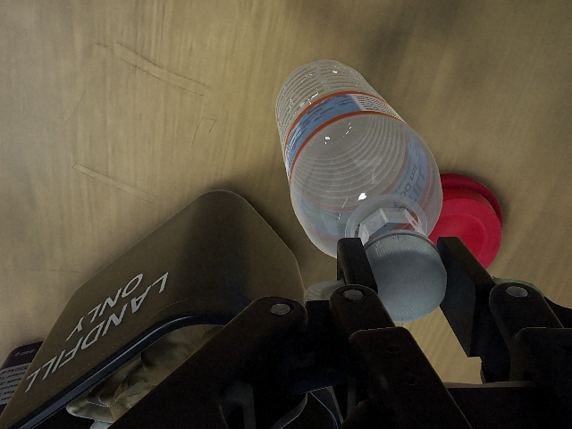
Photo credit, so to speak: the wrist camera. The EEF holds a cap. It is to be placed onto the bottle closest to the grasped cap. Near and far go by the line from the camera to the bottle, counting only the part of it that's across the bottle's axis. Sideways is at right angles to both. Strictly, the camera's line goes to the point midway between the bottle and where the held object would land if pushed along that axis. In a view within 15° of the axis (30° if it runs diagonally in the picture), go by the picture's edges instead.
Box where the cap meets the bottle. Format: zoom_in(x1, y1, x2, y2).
zoom_in(310, 170, 460, 320)
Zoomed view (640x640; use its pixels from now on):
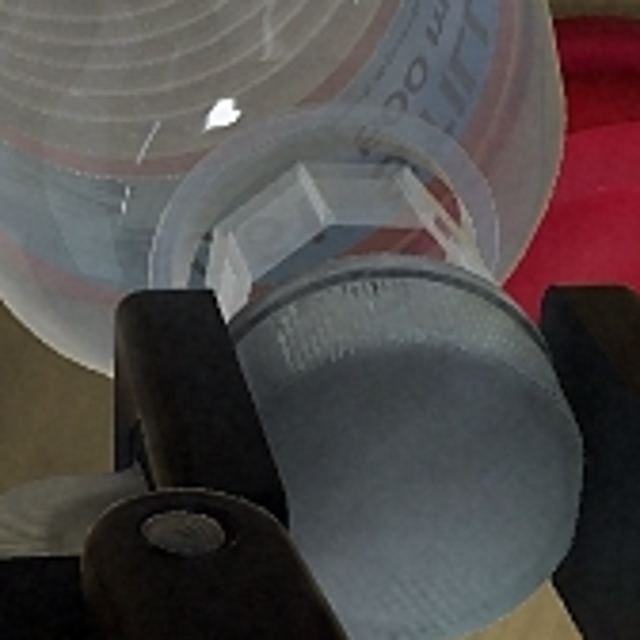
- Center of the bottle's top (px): (357, 329)
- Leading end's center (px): (369, 416)
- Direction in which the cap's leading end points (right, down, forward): [0.01, -0.43, 0.90]
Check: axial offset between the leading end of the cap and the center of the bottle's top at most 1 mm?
No
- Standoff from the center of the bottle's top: 11.4 mm
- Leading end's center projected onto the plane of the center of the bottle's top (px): (332, 341)
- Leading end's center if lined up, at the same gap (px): (396, 404)
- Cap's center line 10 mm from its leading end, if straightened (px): (405, 490)
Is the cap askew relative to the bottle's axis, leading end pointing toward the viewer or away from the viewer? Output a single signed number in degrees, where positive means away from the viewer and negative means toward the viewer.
4
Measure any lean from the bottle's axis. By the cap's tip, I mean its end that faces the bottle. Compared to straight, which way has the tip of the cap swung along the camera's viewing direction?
Away from the camera
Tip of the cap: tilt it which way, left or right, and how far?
4° to the left
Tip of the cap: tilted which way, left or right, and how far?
4° to the right
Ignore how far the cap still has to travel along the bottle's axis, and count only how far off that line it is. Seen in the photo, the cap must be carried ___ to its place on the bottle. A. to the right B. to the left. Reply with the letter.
A
